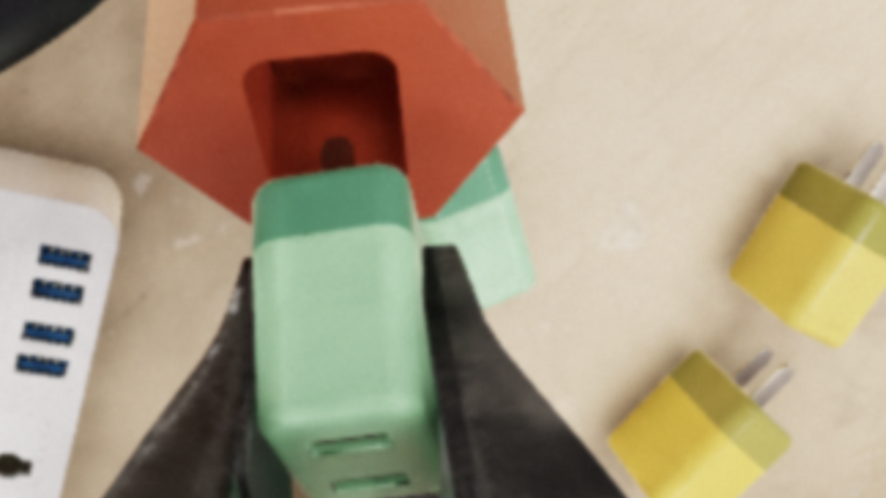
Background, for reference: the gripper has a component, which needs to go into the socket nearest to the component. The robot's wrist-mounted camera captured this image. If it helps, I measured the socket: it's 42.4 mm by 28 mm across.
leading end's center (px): (343, 158)
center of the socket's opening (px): (330, 132)
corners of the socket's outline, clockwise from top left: (236, 63), (395, 48), (409, 190), (275, 203)
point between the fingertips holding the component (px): (358, 313)
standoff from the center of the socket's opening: 3.9 mm
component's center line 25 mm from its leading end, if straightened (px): (349, 268)
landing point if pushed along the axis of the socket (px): (342, 143)
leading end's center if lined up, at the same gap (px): (331, 148)
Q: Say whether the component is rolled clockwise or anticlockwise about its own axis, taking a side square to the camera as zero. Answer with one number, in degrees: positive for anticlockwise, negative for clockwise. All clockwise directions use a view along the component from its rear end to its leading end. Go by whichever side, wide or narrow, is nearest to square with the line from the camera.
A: 9
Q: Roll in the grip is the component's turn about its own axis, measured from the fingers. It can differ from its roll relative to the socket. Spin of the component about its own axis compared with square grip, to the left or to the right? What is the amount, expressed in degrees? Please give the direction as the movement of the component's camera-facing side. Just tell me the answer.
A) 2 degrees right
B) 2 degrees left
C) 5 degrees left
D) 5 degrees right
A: C
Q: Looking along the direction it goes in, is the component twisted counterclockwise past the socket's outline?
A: Yes.
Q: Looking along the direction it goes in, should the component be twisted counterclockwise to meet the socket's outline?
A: No.
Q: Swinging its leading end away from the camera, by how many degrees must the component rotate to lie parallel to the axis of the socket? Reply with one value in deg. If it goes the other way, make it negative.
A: 1
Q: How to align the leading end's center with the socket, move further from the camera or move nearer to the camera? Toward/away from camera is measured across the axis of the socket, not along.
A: nearer
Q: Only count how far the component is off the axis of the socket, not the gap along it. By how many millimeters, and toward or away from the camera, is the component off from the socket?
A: 3.4 mm away from the camera.
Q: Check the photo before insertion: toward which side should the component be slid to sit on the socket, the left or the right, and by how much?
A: The left, 2.3 mm
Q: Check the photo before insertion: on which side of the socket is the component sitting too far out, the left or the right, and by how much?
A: The right, 2.3 mm
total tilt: 1 degree
